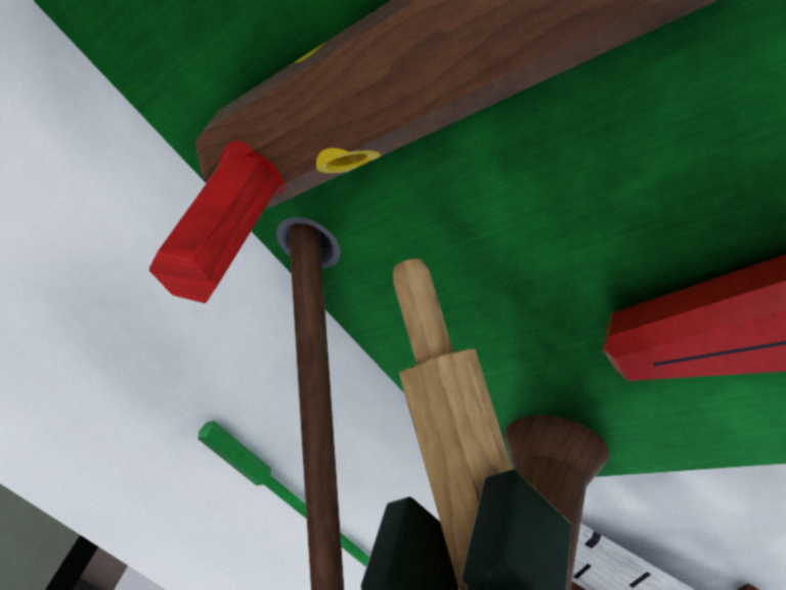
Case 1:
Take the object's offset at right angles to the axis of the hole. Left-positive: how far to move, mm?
8 mm
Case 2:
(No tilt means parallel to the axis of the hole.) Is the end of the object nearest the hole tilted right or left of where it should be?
left
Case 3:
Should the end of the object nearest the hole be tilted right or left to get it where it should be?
right
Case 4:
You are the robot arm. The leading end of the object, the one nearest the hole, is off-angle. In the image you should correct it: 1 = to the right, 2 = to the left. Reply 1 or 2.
1
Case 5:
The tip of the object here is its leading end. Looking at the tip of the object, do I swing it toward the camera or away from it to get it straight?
Toward
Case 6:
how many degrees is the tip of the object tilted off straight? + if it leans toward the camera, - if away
-9°
